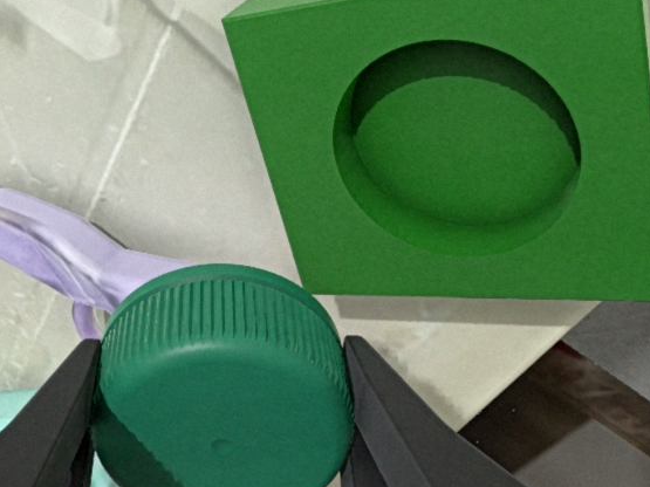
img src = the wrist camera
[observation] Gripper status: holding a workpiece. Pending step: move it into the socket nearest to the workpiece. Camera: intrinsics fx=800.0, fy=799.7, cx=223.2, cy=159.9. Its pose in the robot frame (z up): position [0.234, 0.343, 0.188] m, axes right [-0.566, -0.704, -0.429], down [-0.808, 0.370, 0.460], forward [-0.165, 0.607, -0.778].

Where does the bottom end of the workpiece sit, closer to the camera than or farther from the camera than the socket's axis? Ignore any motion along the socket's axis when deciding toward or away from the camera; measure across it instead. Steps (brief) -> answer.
Leading end at [220, 362], socket at [448, 154]
Gap along the axis ≈ 41.4 mm
Pushed straight in, it lands at [303, 237]
Its miss has a component of 142.9 px farther from the camera
Scale that way ≈ 4.05 px/mm
Offset = 142.9 / 4.05 = 35.3 mm
Answer: farther
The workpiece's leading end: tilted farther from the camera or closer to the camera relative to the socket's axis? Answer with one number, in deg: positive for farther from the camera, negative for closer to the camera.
11
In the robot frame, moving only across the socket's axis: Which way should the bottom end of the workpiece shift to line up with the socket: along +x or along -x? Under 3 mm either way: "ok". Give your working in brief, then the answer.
Move right ≈ 16.8 mm, along [-0.85, -0.53, 0.00]
Move farther from the camera ≈ -35.2 mm, along [-0.53, 0.85, 0.00]
x: 16.8 × -0.85 + -35.2 × -0.53 = 4.4 mm
Answer: +x
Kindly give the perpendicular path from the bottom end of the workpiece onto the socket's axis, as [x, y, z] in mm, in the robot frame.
[4.3, -38.8, 0.0]
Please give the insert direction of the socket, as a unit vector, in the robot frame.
[0.00, 0.00, -1.00]
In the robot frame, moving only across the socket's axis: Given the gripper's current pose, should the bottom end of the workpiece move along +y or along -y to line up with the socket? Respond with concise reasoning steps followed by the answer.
Move right ≈ 16.8 mm, along [-0.85, -0.53, 0.00]
Move farther from the camera ≈ -35.2 mm, along [-0.53, 0.85, 0.00]
y: 16.8 × -0.53 + -35.2 × 0.85 = -38.8 mm
Answer: -y
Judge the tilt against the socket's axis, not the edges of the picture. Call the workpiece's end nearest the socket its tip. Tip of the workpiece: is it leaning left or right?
Left.
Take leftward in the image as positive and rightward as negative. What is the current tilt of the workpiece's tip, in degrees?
23°
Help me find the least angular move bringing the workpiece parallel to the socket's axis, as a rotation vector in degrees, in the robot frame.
[-21, 14, 0]
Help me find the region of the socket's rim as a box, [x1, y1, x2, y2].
[332, 40, 580, 256]
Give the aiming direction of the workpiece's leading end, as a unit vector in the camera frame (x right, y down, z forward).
[0.01, -0.48, 0.88]
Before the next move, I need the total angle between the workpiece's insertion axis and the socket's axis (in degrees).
25°
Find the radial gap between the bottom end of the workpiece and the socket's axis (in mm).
39.1 mm
